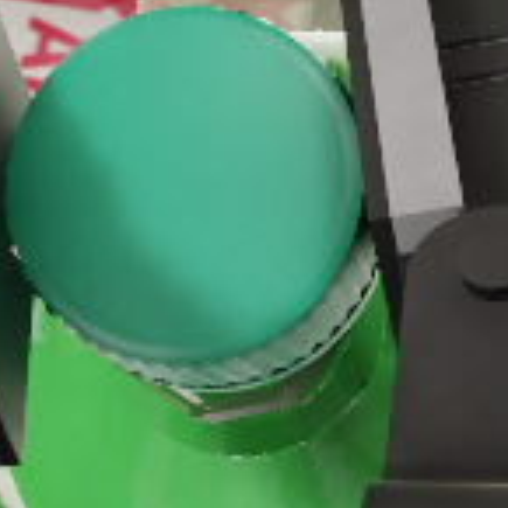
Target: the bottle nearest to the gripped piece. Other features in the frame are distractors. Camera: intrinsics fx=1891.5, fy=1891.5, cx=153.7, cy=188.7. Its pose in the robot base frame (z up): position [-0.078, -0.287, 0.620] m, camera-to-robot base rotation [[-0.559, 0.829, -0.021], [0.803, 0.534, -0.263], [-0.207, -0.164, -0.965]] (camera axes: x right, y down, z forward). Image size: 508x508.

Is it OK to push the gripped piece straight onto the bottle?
No. Shift the gripped piece 5.5 mm to the left and 3.5 mm toward the bottom of the picture. Then push it straight on.

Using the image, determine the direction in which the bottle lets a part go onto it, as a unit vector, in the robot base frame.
[0.00, 0.00, -1.00]

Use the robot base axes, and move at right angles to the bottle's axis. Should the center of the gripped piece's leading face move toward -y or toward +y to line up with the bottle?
-y

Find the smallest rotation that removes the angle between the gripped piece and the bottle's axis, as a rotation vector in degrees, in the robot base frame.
[-1, 2, 0]

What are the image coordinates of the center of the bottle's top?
[215, 294]

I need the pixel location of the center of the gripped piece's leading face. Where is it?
[214, 216]

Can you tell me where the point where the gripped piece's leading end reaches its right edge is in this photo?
[390, 211]

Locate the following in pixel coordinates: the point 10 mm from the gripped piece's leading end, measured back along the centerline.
[194, 194]

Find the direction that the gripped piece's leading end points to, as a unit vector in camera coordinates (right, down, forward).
[0.20, 0.20, 0.96]

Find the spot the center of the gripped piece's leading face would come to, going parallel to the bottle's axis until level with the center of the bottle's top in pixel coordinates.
[266, 260]

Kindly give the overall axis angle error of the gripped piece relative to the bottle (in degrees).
1.9
